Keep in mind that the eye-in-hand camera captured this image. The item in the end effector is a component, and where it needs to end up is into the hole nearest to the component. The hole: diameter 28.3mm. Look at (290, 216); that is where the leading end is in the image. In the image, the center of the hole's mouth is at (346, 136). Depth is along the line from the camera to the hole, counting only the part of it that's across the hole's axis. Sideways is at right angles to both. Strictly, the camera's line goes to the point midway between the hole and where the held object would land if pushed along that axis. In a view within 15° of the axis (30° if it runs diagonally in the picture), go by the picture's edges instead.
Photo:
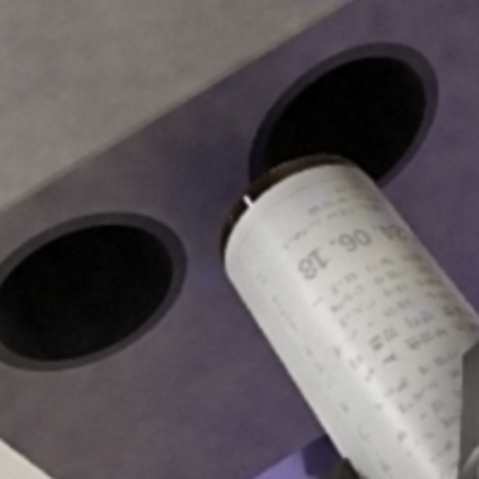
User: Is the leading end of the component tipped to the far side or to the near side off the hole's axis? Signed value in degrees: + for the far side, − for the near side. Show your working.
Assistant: If it were straight, the component would be seen about 53° from end-on
It's seen about 52° from end-on
Its tail end leans 53 - 52 = 1° to the near side, so its leading end points to the far side
Answer: 1

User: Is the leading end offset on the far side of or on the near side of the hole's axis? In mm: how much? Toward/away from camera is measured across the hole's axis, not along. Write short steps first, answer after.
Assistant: Leading end at (290, 216), hole at (346, 136)
Gap along the axis ≈ 12.2 mm
Pushed straight in, it lands at (252, 161)
Its miss has a component of 37.1 px to the near side
Scale that way ≈ 4.35 px/mm
Offset = 37.1 / 4.35 = 8.5 mm
Answer: near side, 8.5 mm

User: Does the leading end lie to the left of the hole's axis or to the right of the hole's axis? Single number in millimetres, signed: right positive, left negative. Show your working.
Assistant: Leading end at (290, 216), hole at (346, 136)
Gap along the axis ≈ 12.2 mm
Pushed straight in, it lands at (252, 161)
Its miss has a component of 90.3 px left
Scale that way ≈ 6.72 px/mm
Offset = 90.3 / 6.72 = 13.4 mm
Answer: -13.4
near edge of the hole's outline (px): (310, 82)
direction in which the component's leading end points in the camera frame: [-0.48, -0.71, 0.51]
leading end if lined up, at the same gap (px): (386, 187)
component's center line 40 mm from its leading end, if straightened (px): (441, 432)
